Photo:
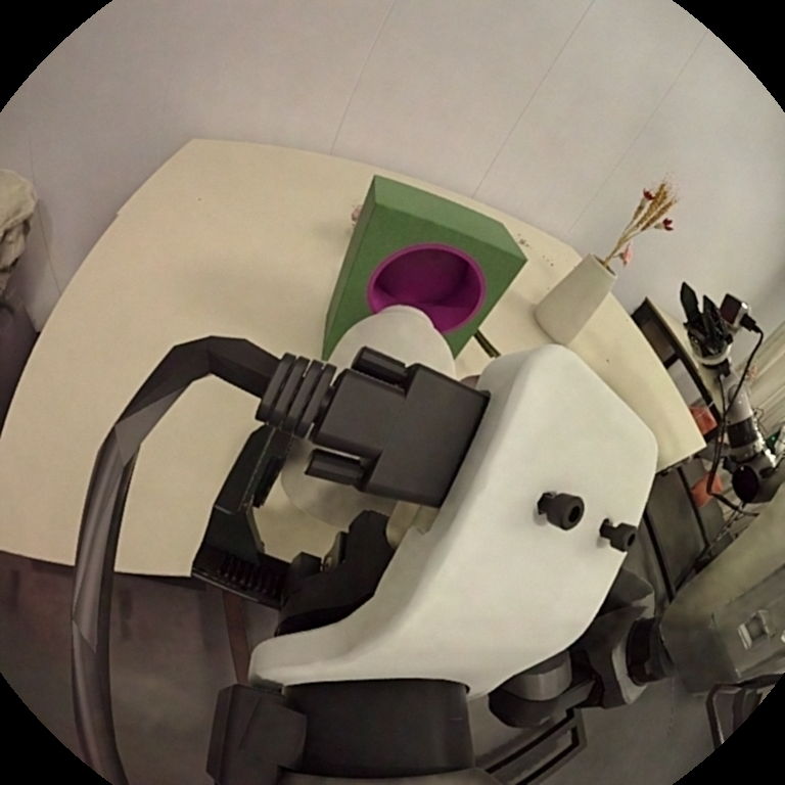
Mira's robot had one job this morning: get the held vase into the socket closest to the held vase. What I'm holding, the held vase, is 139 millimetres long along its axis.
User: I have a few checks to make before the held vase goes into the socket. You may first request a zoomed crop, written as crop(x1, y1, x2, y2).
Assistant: crop(130, 140, 600, 610)
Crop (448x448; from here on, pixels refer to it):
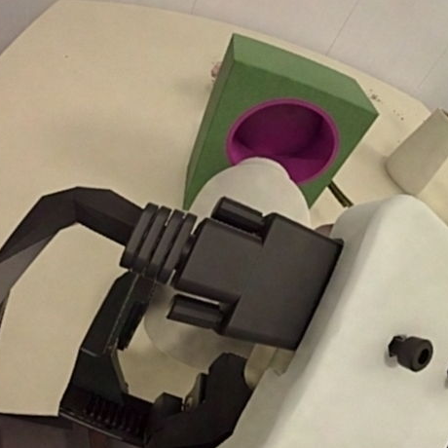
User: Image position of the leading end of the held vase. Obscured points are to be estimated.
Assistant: (259, 182)
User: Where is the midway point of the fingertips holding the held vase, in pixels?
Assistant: (234, 291)
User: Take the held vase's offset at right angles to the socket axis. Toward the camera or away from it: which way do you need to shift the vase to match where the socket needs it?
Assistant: Toward
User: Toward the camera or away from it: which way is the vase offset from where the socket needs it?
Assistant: Away
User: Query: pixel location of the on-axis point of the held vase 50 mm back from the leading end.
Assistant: (249, 226)
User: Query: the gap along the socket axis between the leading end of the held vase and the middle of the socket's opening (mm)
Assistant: 9.1 mm
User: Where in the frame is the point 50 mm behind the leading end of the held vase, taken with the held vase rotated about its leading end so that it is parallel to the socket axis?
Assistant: (265, 235)
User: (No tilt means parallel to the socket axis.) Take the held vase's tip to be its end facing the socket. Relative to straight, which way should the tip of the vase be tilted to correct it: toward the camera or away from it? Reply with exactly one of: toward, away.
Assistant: toward
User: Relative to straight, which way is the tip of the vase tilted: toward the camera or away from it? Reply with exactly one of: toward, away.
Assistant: away
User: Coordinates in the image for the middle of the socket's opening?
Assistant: (283, 148)
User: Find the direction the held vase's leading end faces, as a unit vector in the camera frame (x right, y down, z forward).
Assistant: [0.16, -0.70, 0.69]
